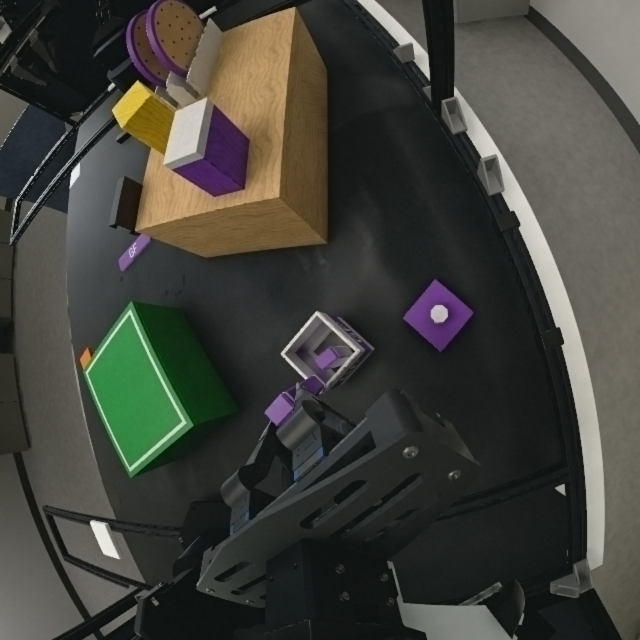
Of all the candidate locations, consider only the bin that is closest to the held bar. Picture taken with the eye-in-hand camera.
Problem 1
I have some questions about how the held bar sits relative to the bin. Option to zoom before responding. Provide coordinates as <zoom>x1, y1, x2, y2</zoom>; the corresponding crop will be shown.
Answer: <zoom>210, 290, 420, 500</zoom>
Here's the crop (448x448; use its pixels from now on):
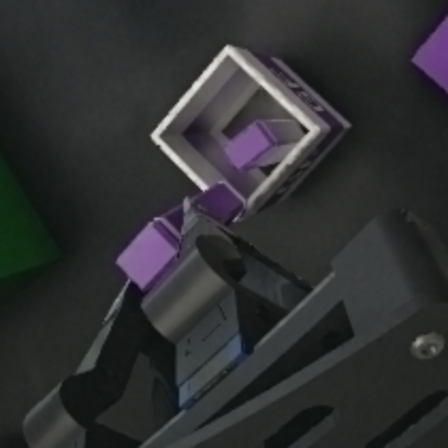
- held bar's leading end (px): [221, 207]
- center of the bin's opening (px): [231, 133]
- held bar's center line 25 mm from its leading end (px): [196, 224]
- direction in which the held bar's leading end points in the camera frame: [0.31, -0.03, 0.95]

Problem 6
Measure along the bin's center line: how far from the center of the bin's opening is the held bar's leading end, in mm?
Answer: Unclear at this size: roughly 0 to 20 mm. A closer look would help.
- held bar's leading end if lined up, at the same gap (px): [218, 135]
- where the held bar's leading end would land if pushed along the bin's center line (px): [233, 203]

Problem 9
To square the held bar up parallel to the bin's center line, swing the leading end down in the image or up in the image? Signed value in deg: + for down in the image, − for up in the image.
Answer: 6

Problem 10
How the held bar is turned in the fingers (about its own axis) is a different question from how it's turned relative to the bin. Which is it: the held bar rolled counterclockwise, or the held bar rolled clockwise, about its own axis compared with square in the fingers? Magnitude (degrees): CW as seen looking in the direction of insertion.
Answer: 1° clockwise

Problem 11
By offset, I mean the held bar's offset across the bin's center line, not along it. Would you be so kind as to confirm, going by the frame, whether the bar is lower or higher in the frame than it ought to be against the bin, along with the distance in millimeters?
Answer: Lower, 26.4 mm
